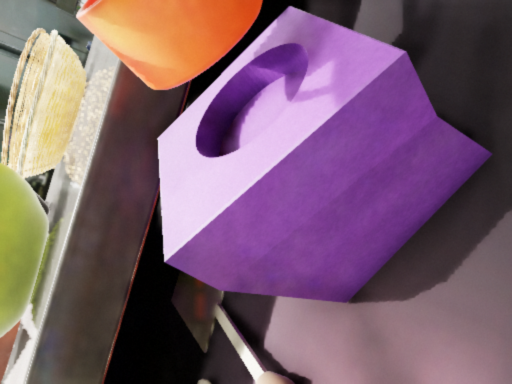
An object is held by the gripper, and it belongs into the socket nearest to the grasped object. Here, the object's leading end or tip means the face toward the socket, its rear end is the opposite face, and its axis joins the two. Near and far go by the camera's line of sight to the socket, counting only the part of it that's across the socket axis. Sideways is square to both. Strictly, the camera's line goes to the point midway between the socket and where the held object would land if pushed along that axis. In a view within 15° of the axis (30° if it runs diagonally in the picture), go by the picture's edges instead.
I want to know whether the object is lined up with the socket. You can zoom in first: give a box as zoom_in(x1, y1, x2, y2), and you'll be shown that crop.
zoom_in(80, 0, 380, 300)
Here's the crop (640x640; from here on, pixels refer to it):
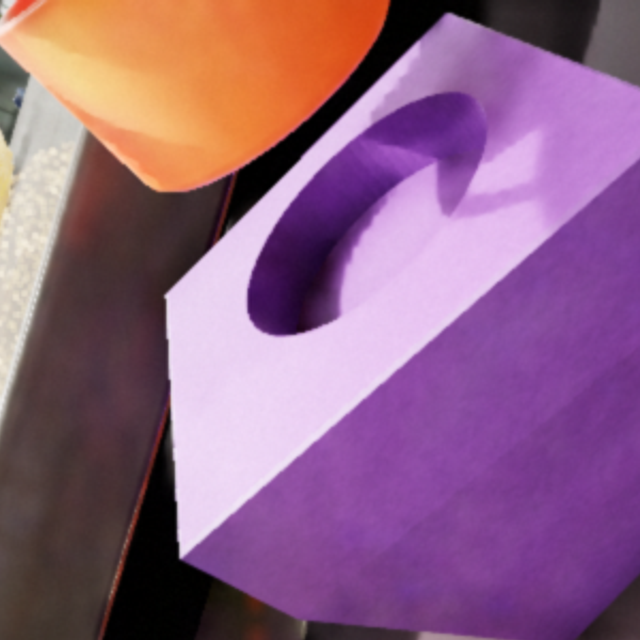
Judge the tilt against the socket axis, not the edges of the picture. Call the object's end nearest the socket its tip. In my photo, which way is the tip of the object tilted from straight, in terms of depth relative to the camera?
Away from the camera
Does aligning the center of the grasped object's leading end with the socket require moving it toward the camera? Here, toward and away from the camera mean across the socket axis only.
Yes
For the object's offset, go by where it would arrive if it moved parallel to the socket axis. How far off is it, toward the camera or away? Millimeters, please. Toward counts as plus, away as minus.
-12.1 mm
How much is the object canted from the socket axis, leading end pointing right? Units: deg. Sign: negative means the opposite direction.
-6
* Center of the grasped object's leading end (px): (265, 89)
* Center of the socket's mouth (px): (355, 210)
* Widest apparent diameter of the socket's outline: 317 px
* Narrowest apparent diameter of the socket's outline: 130 px
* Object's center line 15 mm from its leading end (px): (211, 16)
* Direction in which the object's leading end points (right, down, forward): [0.52, 0.56, 0.64]
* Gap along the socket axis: 24.4 mm
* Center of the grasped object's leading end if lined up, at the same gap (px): (265, 114)
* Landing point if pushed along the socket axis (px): (349, 181)
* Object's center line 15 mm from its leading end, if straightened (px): (204, 22)
